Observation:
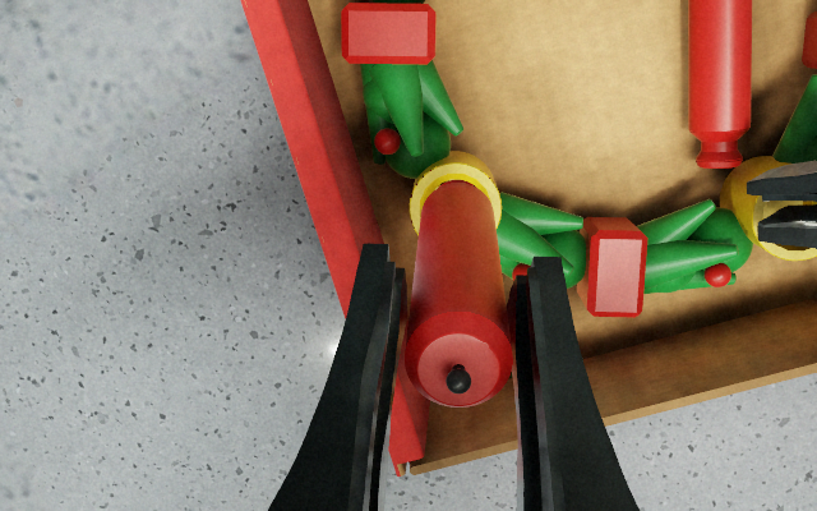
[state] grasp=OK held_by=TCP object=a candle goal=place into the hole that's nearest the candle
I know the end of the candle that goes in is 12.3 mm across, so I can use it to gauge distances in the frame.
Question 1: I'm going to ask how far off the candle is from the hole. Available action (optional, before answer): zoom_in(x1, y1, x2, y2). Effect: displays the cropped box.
zoom_in(360, 60, 590, 290)
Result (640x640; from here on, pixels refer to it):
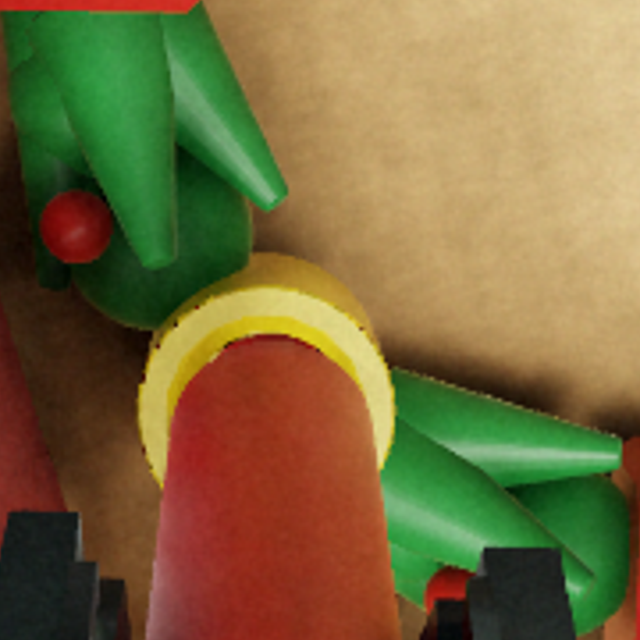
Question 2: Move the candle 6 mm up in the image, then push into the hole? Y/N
No. That move goes the wrong way. Tilt the candle's back end 8.0° up in the image, pivoting on its leading end. Shift the candle 6 mm down in the image. Then push it straight in.
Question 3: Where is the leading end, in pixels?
(271, 399)
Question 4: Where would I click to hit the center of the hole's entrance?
(265, 414)
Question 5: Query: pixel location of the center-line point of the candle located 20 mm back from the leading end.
(271, 480)
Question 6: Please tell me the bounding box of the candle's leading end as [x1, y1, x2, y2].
[197, 328, 345, 468]
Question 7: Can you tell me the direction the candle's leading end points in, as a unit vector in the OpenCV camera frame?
[0.05, -0.36, 0.93]
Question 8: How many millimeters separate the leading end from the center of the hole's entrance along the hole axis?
Can't tell exactly from nearly end-on: about 19 to 42 mm. A side view would settle it.
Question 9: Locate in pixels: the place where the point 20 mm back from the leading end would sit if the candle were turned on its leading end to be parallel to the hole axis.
(274, 444)
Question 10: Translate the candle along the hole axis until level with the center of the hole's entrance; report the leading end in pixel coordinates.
(268, 353)
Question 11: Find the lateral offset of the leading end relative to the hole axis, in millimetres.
6
